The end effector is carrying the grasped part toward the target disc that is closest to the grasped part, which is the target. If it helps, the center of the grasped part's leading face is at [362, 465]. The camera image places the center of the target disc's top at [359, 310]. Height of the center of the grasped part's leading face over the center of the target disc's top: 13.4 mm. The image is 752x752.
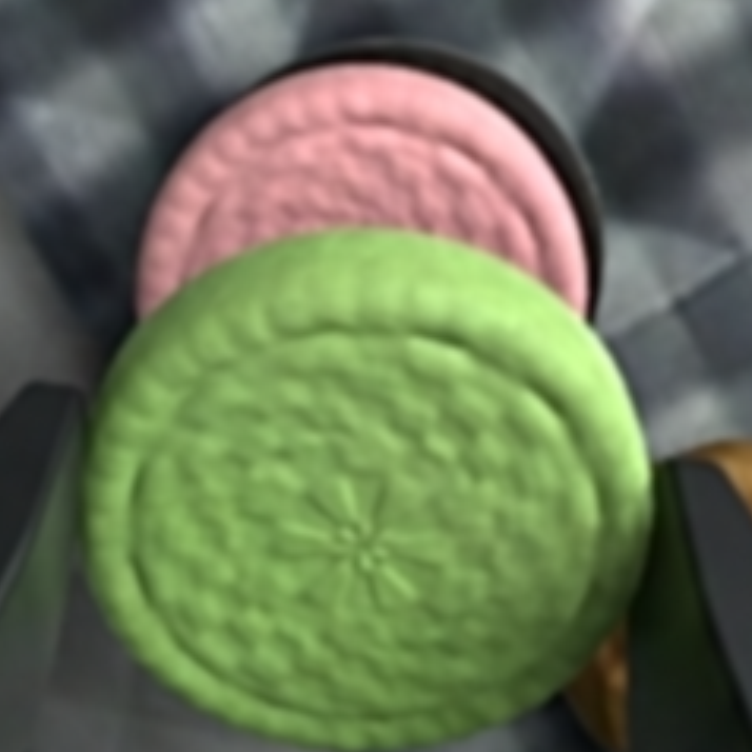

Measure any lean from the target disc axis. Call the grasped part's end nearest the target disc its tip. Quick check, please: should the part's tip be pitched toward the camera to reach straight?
No
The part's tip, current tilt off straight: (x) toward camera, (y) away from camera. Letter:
x
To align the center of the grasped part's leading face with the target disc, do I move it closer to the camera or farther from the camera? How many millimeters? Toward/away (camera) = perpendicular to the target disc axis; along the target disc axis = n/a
Closer, 8.2 mm
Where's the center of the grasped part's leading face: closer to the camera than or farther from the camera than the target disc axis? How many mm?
Farther, 8.2 mm
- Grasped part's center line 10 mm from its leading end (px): [361, 545]
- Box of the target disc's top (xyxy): [138, 89, 582, 511]
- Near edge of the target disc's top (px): [363, 86]
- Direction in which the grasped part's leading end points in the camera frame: [0.02, -0.40, 0.91]
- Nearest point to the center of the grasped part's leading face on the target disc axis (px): [358, 366]
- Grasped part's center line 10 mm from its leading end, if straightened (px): [361, 528]
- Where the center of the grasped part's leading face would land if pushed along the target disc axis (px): [363, 398]
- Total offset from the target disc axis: 8.2 mm
